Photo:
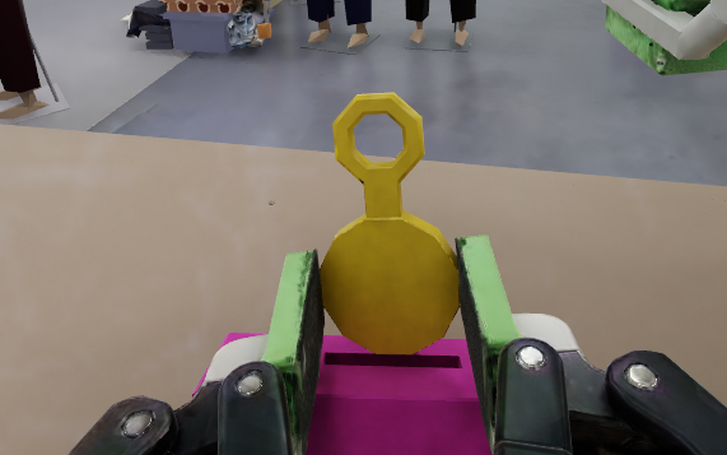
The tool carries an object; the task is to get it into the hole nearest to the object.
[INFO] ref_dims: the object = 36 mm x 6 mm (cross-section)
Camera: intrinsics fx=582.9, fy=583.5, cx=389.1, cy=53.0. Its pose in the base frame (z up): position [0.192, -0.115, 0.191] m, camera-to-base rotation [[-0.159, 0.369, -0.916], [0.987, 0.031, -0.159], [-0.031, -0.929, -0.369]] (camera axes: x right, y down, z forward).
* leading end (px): (395,348)
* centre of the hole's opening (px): (392,360)
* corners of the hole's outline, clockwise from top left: (324,352), (459,355), (462,368), (322,364)
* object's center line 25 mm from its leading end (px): (388,256)
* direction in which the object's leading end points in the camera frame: [0.08, 0.99, 0.06]
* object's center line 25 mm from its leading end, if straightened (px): (399,252)
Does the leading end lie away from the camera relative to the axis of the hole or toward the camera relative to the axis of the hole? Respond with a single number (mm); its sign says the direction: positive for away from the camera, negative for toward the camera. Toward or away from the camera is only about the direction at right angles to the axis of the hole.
-2.2
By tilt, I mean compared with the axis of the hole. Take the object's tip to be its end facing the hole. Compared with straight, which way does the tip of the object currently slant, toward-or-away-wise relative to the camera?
Away from the camera
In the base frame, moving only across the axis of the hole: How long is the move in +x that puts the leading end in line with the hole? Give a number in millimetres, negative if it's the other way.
-1.9
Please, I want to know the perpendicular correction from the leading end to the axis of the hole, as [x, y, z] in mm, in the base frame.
[-1.9, -1.1, -0.9]
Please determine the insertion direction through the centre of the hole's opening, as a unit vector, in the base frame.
[0.41, 0.00, -0.91]
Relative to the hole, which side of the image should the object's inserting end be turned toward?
Left
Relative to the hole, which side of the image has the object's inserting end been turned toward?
Right
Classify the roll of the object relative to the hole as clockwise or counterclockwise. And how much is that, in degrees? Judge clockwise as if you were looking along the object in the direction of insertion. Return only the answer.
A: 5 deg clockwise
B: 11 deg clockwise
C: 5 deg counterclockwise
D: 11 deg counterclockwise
B
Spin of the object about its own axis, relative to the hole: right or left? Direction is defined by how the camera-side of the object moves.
left
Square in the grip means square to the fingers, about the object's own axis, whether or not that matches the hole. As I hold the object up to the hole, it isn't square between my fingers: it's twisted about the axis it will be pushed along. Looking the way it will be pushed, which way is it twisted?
Clockwise
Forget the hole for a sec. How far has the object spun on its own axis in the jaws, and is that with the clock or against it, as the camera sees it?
10 degrees with the clock
